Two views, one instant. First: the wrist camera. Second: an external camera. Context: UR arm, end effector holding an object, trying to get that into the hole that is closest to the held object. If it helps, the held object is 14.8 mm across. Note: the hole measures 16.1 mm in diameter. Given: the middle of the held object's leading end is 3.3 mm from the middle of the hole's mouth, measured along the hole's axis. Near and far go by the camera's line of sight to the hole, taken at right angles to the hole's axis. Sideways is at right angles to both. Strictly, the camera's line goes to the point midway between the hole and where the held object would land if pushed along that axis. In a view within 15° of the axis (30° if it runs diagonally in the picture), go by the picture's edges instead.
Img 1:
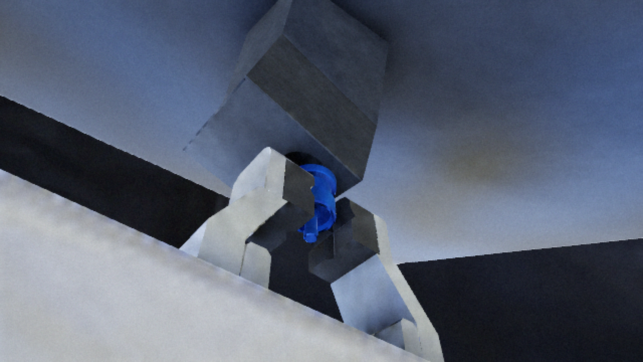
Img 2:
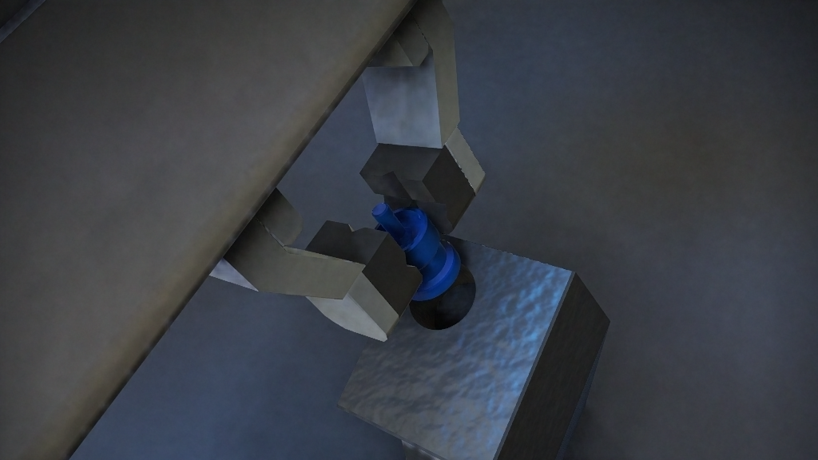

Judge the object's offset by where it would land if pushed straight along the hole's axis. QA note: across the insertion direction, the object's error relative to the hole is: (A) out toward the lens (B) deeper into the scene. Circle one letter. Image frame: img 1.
A
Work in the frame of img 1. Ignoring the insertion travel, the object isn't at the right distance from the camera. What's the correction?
Move it farther from the camera.
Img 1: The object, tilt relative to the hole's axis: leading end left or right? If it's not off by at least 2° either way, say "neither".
Left
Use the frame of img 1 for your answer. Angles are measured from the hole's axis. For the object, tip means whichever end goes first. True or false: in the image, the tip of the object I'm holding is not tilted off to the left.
False
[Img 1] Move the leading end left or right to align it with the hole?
Left
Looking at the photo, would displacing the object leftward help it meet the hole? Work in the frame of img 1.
Yes
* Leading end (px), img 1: (311,181)
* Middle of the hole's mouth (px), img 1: (302,173)
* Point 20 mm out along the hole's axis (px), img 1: (281,218)
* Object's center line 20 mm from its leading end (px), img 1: (310,232)
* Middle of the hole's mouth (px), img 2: (441,294)
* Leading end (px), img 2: (431,273)
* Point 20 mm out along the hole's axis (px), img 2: (399,258)
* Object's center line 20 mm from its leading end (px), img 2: (386,216)
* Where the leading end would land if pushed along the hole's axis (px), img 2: (437,279)
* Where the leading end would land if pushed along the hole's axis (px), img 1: (314,174)
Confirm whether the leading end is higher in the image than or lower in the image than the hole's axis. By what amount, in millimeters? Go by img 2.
Higher, 1.9 mm
